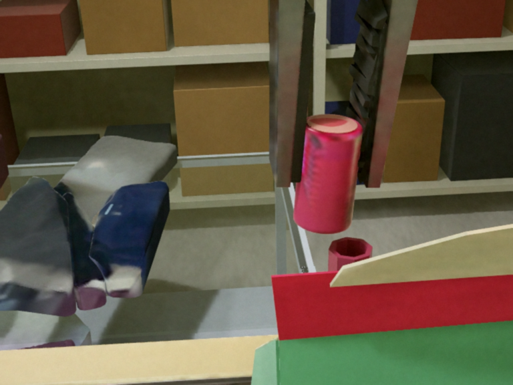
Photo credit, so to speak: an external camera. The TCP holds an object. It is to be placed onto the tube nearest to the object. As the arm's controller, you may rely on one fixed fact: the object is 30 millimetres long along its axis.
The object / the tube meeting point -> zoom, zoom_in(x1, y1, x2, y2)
zoom_in(240, 100, 450, 310)
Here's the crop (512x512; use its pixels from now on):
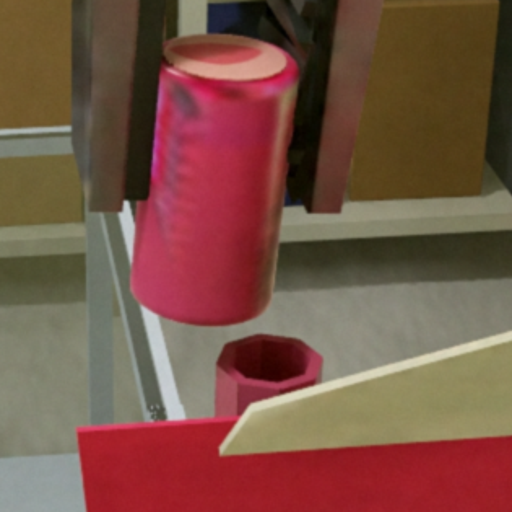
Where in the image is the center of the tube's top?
(269, 360)
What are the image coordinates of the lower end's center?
(200, 293)
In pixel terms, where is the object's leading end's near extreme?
(198, 328)
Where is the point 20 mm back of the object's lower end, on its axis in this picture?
(216, 140)
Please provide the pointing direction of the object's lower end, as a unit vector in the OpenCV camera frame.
[-0.05, 0.89, 0.44]
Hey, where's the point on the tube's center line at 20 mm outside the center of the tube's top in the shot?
(275, 211)
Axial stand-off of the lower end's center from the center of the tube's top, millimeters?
7.7 mm
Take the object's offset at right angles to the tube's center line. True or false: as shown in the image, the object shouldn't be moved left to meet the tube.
True
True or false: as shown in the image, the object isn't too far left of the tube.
False
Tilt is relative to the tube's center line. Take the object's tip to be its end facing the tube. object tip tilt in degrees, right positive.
-4.3
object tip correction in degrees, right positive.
4.3
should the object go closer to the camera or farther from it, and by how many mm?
closer to the camera, 2.1 mm
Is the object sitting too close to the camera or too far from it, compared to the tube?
Too far
